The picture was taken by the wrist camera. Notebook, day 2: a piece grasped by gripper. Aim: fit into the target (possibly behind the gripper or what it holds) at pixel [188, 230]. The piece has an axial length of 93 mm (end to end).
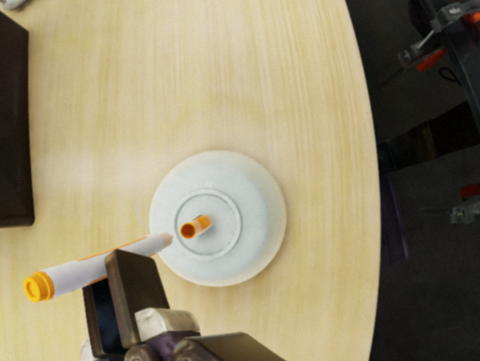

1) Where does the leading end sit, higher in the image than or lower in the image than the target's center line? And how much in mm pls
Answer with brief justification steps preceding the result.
Leading end at [172, 236], target at [188, 230]
Gap along the axis ≈ 27.4 mm
Pushed straight in, it lands at [184, 231]
Its miss has a component of 1.0 px down in the image
Scale that way ≈ 1.59 px/mm
Offset = 1.0 / 1.59 = 0.6 mm
Final answer: 0.6 mm lower
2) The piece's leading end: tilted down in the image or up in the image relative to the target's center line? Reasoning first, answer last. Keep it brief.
Leading end at [172, 236]
50 mm back along its center line: [115, 261]
If it were straight, that would be at [136, 250]
The difference has a component of 13.6 px down in the image
At about 2.39 px/mm, that's 13.6 / 2.39 = 5.7 mm
Its tail end leans asin(5.7 / 50) = 7° that way, so its leading end points up in the image
Final answer: up
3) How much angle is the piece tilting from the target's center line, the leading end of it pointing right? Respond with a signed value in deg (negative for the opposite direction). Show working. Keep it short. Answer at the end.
Leading end at [172, 236]
50 mm back along its center line: [115, 261]
If it were straight, that would be at [136, 250]
The difference has a component of 23.1 px left
At about 2.27 px/mm, that's 23.1 / 2.27 = 10.2 mm
Its tail end leans asin(10.2 / 50) = 12° that way, so its leading end points right
Final answer: +12
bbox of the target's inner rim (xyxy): [181, 223, 194, 237]
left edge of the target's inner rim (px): [181, 230]
